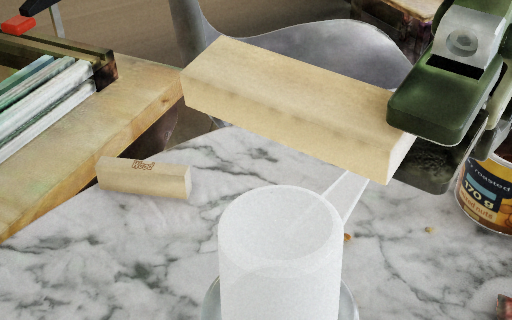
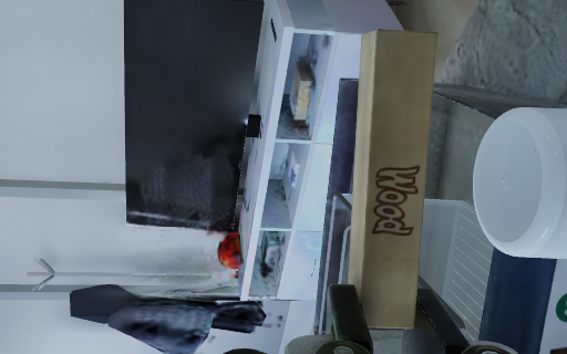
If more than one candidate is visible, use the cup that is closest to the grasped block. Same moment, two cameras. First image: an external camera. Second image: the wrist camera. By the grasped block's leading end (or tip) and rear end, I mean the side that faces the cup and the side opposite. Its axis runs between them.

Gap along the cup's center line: 34.4 mm

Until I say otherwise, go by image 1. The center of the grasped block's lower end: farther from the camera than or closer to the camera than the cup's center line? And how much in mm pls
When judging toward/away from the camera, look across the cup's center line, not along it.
12.5 mm farther

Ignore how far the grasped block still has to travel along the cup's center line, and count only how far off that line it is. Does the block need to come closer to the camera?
Yes.

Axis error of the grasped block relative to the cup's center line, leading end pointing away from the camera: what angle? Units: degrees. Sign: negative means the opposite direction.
9

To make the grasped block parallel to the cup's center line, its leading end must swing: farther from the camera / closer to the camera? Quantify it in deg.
9° closer
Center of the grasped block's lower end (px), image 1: (296, 120)
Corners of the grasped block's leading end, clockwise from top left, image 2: (413, 36), (438, 31), (414, 329), (395, 293)
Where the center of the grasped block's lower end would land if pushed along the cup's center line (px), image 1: (294, 197)
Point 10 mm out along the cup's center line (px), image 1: (280, 200)

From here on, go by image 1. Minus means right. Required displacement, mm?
4.8 mm
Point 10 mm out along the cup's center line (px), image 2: (473, 179)
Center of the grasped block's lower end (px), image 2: (414, 178)
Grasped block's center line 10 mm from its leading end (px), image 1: (296, 97)
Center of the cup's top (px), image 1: (280, 221)
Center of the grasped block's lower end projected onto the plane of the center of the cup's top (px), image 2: (531, 183)
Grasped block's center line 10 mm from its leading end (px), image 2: (376, 177)
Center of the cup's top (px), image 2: (505, 181)

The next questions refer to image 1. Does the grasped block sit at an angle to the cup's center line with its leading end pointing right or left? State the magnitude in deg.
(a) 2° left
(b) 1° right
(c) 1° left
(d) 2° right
d

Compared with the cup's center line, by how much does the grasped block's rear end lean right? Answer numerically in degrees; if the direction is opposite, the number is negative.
-2

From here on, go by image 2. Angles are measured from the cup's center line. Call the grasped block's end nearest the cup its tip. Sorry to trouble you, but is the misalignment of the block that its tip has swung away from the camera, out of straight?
No
